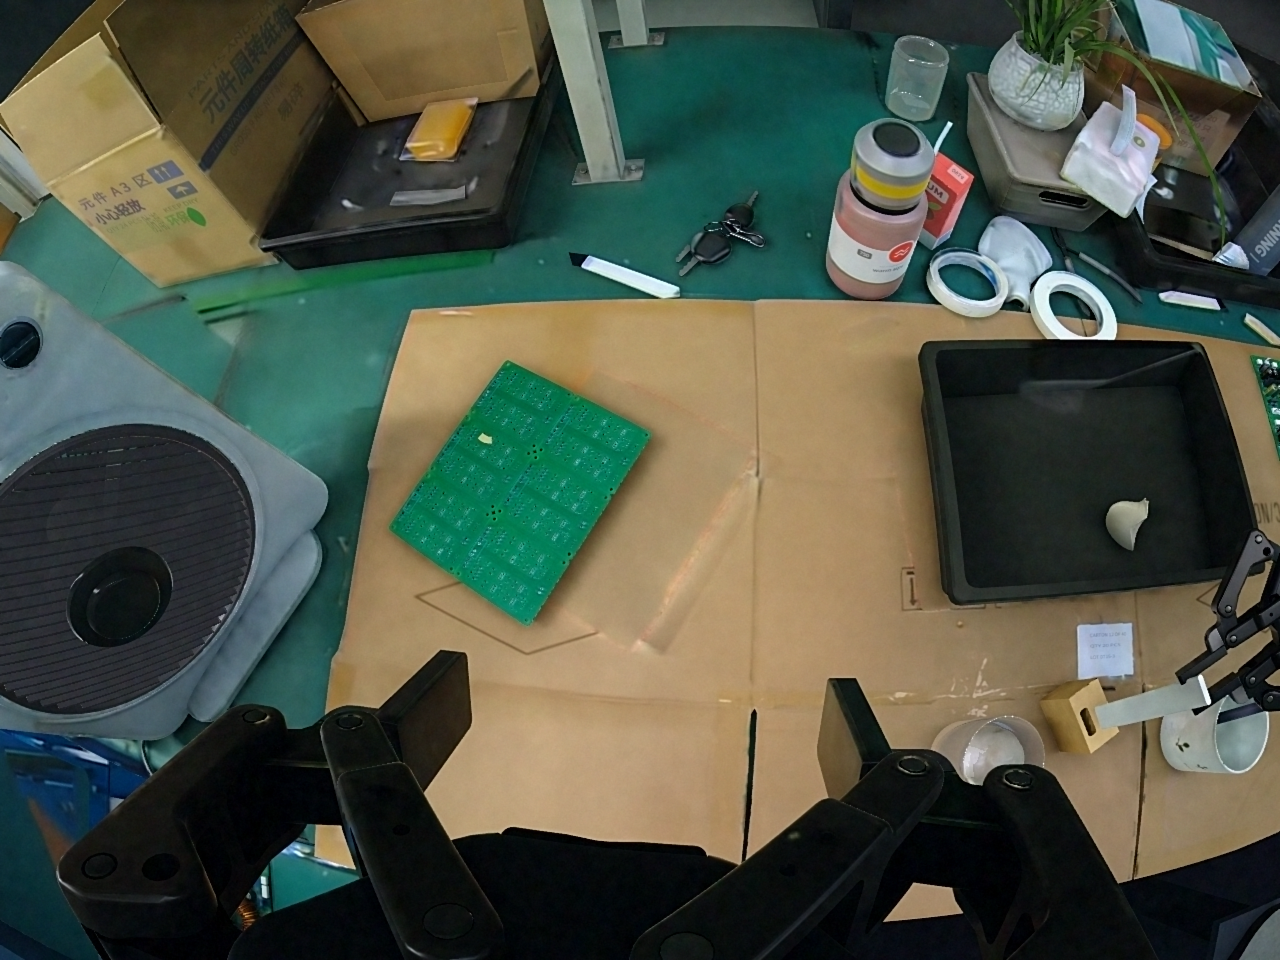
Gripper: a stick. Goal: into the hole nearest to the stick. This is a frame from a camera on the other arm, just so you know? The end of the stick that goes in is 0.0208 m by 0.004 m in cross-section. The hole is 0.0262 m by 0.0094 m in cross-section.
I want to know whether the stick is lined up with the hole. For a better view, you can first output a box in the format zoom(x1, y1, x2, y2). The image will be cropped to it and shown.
zoom(1070, 660, 1170, 760)
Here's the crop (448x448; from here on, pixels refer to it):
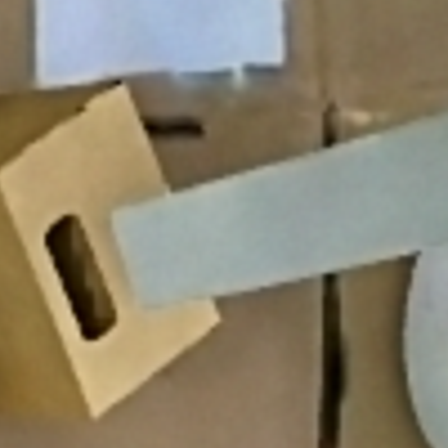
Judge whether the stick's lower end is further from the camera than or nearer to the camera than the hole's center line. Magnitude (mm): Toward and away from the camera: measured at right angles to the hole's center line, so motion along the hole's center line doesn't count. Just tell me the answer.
nearer, 2.3 mm
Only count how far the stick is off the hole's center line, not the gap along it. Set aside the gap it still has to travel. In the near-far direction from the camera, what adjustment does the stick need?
Move it farther from the camera.
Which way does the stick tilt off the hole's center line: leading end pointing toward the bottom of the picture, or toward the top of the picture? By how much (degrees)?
down, 5.8 degrees
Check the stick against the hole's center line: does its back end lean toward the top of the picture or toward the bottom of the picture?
up
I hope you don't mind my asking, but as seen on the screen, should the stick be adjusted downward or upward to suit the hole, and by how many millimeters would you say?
Downward, 3.2 mm
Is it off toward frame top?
Yes
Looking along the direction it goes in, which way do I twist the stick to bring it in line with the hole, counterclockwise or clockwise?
Twist it 10.7° counterclockwise.
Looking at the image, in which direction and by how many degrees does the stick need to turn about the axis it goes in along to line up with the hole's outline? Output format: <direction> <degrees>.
counterclockwise 10.7
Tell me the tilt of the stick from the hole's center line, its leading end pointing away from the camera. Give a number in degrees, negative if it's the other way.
5.4
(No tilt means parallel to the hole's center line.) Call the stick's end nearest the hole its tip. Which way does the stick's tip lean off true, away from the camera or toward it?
Away
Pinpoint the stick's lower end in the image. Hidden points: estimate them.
(131, 259)
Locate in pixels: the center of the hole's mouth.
(81, 277)
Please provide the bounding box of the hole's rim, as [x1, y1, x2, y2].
[44, 213, 117, 341]
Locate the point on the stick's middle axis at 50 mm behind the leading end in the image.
(264, 224)
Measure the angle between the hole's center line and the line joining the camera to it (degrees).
33.1 degrees
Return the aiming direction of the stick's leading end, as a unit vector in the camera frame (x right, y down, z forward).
[0.19, 0.44, 0.88]
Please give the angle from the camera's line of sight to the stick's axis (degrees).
29.2 degrees
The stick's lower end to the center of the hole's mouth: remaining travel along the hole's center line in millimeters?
21.4 mm
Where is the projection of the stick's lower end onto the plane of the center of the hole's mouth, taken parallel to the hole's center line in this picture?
(72, 261)
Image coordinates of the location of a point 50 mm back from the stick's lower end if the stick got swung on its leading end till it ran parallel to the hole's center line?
(284, 253)
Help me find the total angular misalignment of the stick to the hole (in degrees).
7.9 degrees
